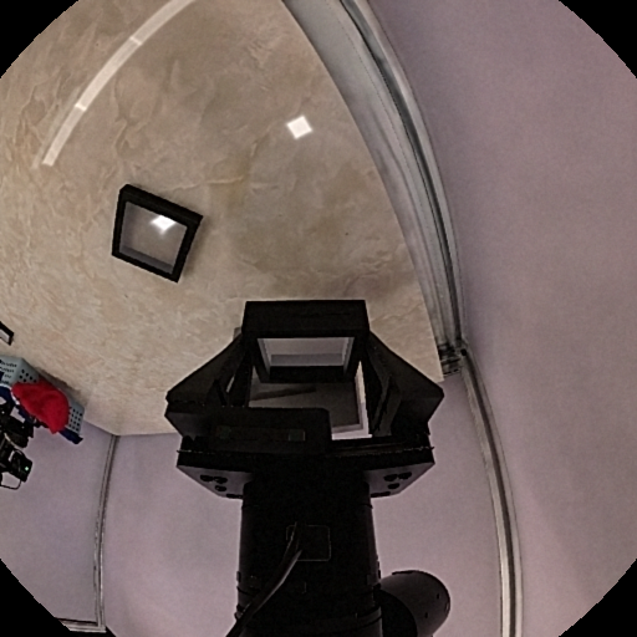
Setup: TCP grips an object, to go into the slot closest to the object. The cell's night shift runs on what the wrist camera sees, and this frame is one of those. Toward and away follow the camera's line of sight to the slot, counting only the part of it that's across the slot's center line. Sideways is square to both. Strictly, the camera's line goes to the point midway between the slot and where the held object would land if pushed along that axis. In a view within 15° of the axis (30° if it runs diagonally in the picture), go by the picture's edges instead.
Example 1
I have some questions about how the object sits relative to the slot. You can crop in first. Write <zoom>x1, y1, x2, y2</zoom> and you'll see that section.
<zoom>160, 270, 400, 510</zoom>
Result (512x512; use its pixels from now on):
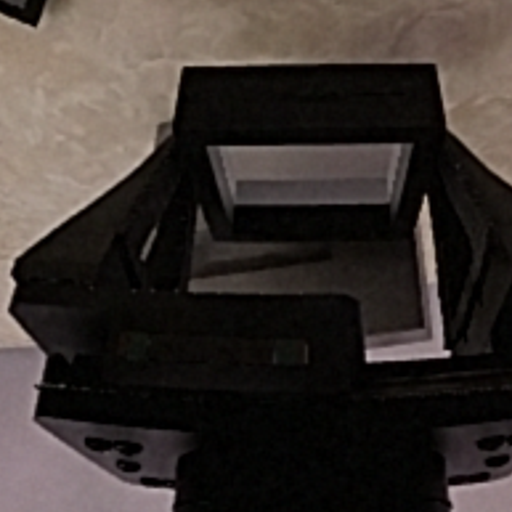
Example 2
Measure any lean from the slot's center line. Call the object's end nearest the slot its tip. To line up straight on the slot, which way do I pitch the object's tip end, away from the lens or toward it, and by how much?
Toward the lens, 15°
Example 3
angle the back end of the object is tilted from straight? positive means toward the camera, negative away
+15°
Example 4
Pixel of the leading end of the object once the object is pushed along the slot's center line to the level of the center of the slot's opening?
(326, 233)
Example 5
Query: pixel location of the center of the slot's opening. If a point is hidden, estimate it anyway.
(247, 246)
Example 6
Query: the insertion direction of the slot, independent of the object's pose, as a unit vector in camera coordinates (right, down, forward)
[0.32, 0.60, 0.73]
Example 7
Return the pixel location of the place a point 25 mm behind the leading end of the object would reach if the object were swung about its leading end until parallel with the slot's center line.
(284, 180)
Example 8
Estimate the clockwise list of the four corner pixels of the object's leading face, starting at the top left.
(217, 190), (406, 187), (412, 240), (213, 243)
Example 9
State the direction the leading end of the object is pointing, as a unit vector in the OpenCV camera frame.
[-0.02, 0.61, 0.79]
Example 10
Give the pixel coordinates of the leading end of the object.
(312, 215)
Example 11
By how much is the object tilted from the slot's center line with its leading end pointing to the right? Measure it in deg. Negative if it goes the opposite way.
-14
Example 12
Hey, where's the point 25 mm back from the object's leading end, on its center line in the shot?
(311, 181)
